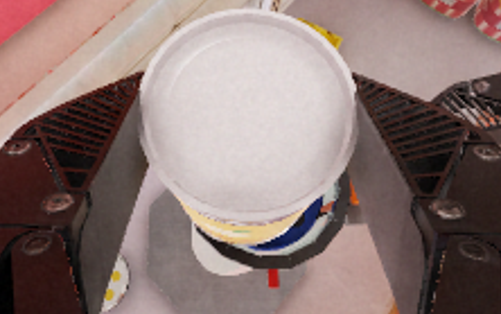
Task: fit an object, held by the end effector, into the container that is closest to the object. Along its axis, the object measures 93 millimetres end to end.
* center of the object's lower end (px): x=243, y=173
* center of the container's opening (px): x=267, y=177
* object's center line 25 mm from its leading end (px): x=244, y=161
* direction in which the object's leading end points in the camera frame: [0.02, 0.41, 0.91]
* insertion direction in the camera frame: [-0.06, 0.42, 0.90]
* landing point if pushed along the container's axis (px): x=242, y=175
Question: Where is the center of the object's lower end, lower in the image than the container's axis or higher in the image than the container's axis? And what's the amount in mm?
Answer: 0.8 mm higher
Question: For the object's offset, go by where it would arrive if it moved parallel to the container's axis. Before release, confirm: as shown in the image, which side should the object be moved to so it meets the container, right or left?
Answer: Right
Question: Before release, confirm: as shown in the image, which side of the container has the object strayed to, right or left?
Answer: Left
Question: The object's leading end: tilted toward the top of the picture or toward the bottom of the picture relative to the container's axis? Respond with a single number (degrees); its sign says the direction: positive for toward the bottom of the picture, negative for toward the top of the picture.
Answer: -1
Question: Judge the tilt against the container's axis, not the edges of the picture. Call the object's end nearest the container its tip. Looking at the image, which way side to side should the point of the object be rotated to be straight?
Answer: Left
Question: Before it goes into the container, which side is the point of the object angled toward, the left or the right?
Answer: It's angled toward the right.
